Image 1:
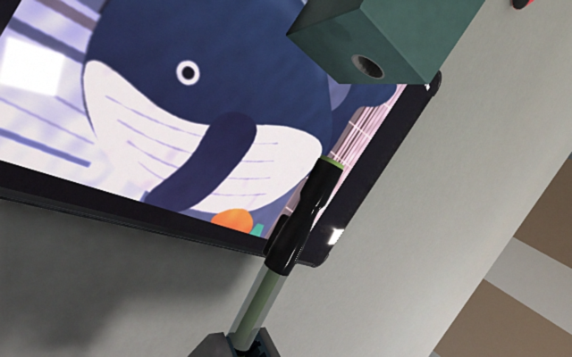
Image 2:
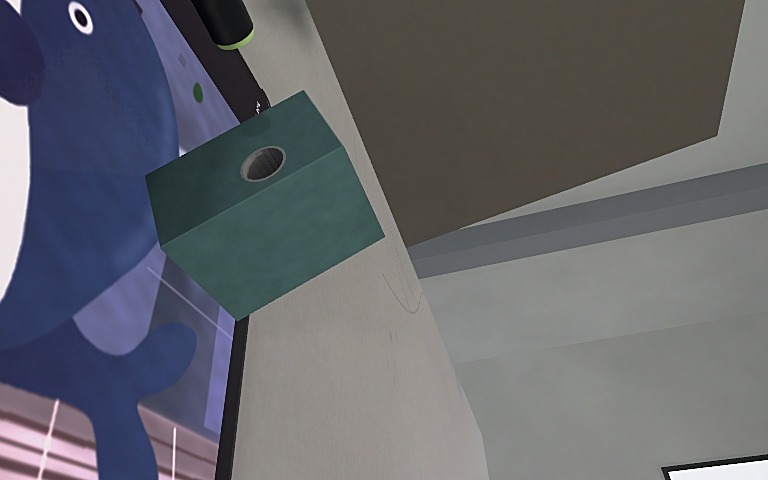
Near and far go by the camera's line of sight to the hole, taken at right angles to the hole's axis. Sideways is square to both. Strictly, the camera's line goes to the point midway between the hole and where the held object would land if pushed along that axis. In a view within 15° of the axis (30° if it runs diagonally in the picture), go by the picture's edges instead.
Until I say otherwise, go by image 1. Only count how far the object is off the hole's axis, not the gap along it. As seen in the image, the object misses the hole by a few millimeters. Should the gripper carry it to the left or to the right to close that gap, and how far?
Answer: To the left, 7.7 mm

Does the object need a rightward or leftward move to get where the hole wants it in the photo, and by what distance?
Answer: Leftward, 7.7 mm

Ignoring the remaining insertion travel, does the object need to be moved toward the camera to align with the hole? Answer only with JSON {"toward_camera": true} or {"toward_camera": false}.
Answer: {"toward_camera": false}

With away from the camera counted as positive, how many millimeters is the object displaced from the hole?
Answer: -7.1 mm

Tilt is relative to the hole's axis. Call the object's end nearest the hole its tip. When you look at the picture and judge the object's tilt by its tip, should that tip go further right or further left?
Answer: The tip should go further right.
